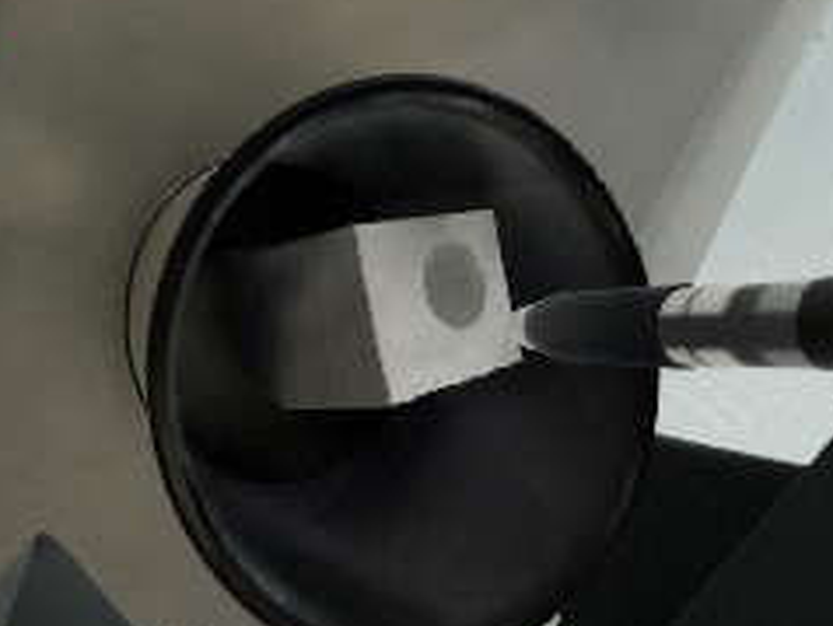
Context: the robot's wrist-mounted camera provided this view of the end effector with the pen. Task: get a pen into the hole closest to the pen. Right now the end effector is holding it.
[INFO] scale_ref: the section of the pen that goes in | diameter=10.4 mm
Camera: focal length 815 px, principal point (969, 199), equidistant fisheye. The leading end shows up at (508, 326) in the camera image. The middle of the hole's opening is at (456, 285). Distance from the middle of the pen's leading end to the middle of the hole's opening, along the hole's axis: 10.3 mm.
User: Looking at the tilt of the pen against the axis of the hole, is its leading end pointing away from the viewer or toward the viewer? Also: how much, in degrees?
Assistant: Away, 20°
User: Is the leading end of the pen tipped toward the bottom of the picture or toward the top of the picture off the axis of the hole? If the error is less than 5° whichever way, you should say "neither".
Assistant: neither
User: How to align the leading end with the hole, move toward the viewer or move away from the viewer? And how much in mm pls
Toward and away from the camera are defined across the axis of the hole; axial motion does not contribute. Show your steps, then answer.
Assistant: Leading end at (508, 326), hole at (456, 285)
Gap along the axis ≈ 10.3 mm
Pushed straight in, it lands at (471, 331)
Its miss has a component of 7.6 px away from the viewer
Scale that way ≈ 3.88 px/mm
Offset = 7.6 / 3.88 = 2.0 mm
Answer: Toward, 2.0 mm
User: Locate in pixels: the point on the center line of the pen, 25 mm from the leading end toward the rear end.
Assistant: (579, 327)
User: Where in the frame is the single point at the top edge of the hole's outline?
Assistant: (450, 240)
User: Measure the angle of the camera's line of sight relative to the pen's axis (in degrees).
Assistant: 26°
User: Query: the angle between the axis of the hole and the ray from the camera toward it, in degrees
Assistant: 42°
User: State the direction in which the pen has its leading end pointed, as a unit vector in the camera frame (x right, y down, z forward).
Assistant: [-0.85, 0.12, 0.52]
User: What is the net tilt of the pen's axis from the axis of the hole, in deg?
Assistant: 20°
